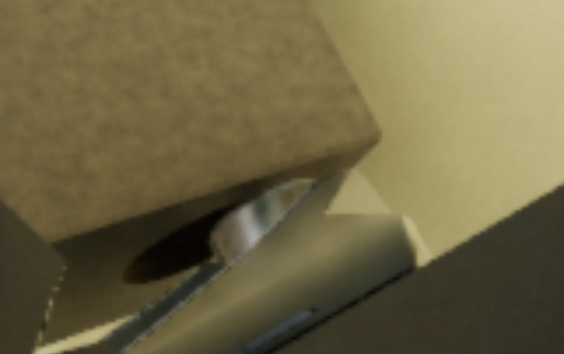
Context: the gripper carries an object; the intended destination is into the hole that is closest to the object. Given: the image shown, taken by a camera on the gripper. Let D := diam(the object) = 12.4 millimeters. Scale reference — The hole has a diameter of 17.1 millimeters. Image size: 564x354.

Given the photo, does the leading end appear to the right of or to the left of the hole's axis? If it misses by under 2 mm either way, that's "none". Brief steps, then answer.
Leading end at [265, 209], hole at [201, 241]
Gap along the axis ≈ 0.9 mm
Pushed straight in, it lands at [261, 201]
Its miss has a component of 70.8 px to the right
Scale that way ≈ 10.44 px/mm
Offset = 70.8 / 10.44 = 6.8 mm
=> right
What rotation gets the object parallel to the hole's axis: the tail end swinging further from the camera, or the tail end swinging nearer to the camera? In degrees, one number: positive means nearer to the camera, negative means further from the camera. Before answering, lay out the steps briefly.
If it were straight, the object would be seen about 76° from end-on
It's seen about 75° from end-on
Its tail end leans 76 - 75 = 1° nearer to the camera, so its leading end points further from the camera
=> -1
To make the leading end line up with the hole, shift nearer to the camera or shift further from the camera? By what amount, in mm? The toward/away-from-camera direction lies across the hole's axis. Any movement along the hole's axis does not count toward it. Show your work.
Leading end at [265, 209], hole at [201, 241]
Gap along the axis ≈ 0.9 mm
Pushed straight in, it lands at [261, 201]
Its miss has a component of 8.1 px nearer to the camera
Scale that way ≈ 2.5 px/mm
Offset = 8.1 / 2.5 = 3.2 mm
=> further, 3.2 mm
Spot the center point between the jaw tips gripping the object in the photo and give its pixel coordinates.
[300, 270]
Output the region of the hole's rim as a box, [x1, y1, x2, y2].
[121, 196, 280, 284]
